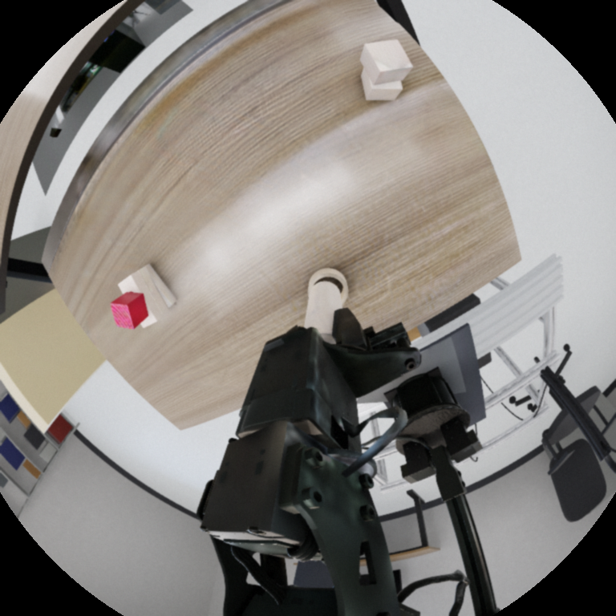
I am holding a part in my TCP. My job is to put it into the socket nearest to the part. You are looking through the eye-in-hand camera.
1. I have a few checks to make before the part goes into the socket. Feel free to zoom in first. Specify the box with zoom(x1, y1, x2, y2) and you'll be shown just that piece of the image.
zoom(280, 240, 390, 350)
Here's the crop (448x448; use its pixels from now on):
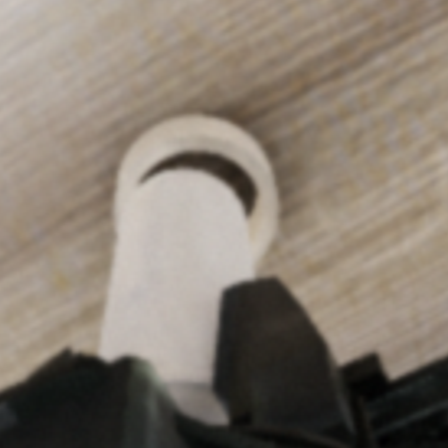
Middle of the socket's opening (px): (196, 213)
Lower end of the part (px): (183, 228)
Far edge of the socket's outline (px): (199, 273)
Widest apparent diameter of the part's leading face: 127 px
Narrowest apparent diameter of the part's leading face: 116 px
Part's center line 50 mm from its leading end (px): (182, 330)
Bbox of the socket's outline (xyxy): [131, 151, 261, 272]
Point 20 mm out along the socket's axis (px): (198, 247)
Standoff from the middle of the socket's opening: 14.6 mm
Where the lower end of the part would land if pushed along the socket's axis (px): (182, 204)

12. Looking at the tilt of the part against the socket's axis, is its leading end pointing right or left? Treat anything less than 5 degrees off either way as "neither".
neither

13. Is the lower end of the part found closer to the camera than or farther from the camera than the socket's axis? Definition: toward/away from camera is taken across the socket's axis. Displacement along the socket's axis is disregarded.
Closer

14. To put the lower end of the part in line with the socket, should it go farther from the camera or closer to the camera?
Farther
